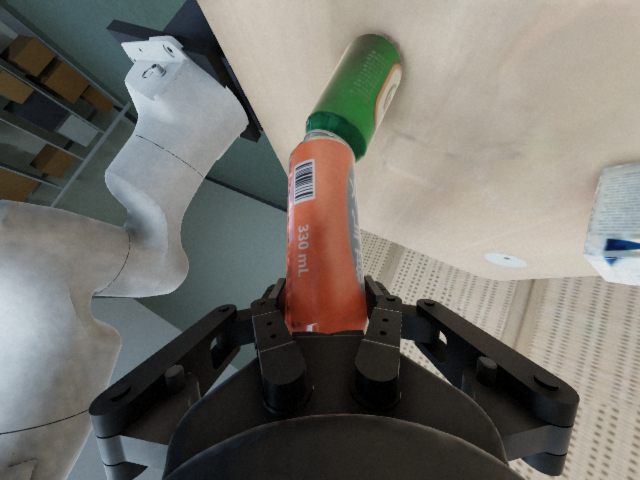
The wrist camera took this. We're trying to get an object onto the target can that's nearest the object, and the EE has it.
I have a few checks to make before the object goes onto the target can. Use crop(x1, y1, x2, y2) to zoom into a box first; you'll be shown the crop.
crop(160, 0, 490, 330)
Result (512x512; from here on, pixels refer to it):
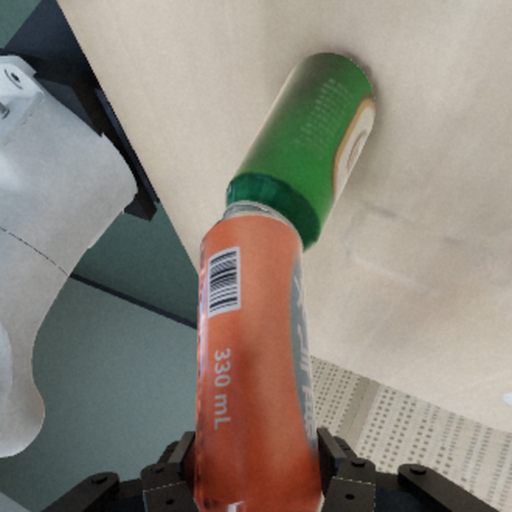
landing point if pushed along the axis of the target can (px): (260, 221)
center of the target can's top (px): (261, 239)
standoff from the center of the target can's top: 0.015 m

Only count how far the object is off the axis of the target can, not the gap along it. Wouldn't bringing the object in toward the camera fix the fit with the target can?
No

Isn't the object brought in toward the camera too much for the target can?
Yes
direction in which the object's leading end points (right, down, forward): [-0.02, -0.96, 0.27]
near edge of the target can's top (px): (274, 214)

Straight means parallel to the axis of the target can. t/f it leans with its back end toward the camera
true

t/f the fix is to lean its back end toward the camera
false

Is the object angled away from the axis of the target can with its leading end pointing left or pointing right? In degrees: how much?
left, 24°

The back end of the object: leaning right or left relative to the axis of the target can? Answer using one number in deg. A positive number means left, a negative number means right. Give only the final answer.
-24

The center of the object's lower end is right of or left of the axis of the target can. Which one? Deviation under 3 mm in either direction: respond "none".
left

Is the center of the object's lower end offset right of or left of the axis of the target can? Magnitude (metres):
left, 0.005 m
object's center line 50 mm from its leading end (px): (252, 323)
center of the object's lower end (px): (250, 242)
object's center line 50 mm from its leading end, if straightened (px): (210, 317)
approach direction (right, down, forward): [0.43, -0.89, 0.17]
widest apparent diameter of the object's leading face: 86 px
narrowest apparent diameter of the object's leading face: 59 px
